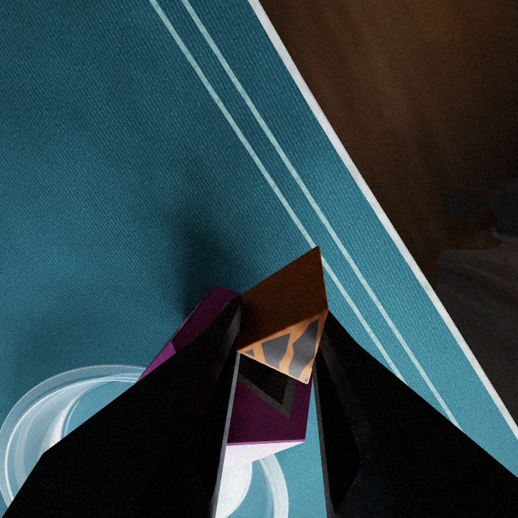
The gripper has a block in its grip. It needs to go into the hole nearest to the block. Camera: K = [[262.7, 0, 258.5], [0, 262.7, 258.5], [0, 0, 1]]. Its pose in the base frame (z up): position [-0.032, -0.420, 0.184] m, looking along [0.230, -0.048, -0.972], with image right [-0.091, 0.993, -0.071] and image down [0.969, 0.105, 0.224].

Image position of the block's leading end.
[274, 338]
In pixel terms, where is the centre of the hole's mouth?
[255, 354]
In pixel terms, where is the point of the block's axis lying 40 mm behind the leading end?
[354, 303]
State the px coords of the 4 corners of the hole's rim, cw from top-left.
[232, 310], [292, 357], [282, 405], [209, 350]
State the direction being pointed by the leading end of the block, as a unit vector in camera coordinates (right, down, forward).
[-0.69, 0.48, 0.55]
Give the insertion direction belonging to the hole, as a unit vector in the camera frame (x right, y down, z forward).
[-0.57, 0.62, 0.53]
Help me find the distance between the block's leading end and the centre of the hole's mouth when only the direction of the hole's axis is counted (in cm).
1.99 cm
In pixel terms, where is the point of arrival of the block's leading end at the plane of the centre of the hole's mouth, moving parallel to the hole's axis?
[249, 357]
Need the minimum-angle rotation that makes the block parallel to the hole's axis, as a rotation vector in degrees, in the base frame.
[1, -4, 10]
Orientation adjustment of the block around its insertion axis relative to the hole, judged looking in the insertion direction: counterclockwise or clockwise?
clockwise
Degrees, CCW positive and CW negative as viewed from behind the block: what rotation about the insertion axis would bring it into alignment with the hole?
-19.7°
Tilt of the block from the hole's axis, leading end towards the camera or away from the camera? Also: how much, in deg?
Towards, 1.7 degrees
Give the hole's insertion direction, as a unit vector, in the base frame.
[0.78, -0.53, -0.34]
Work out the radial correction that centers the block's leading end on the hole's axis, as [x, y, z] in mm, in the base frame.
[0.2, 2.4, -3.3]
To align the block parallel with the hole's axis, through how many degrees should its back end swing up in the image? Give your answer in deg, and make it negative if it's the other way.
10.5
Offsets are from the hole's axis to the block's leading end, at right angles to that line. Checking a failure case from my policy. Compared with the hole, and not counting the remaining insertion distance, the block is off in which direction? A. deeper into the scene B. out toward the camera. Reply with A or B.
B
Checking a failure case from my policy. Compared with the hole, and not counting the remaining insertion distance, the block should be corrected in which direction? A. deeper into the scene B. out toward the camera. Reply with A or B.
A
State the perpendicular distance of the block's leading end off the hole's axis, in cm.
0.41 cm
